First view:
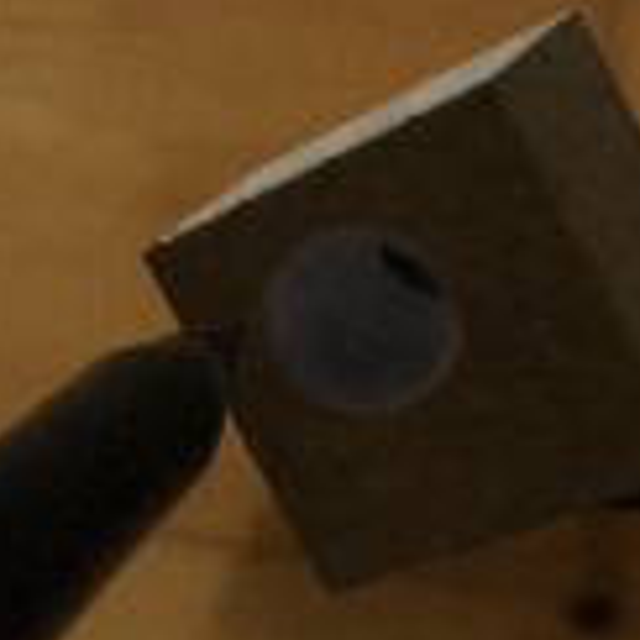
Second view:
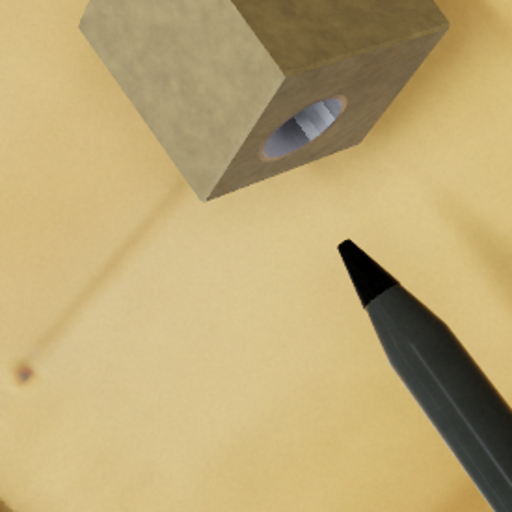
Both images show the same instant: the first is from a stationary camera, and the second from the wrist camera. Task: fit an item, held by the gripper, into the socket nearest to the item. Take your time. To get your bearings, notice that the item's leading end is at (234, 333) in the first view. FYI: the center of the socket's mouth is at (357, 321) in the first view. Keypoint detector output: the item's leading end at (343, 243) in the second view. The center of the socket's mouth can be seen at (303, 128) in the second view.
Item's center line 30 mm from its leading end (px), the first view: (67, 492)
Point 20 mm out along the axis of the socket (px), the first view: (277, 404)
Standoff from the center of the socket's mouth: 18 mm
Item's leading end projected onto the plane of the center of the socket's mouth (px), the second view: (271, 142)
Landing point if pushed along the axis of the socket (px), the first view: (311, 265)

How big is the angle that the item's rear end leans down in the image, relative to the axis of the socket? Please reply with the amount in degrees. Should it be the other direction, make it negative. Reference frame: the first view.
1

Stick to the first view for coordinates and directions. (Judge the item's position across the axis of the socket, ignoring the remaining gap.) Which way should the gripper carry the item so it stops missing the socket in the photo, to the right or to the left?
It should carry it to the right.

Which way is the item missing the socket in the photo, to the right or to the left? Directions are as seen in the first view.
It's missing it to the left.

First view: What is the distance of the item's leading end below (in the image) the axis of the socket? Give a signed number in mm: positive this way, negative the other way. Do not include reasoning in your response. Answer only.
-4

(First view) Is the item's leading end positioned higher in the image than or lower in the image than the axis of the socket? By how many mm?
Higher, 4 mm
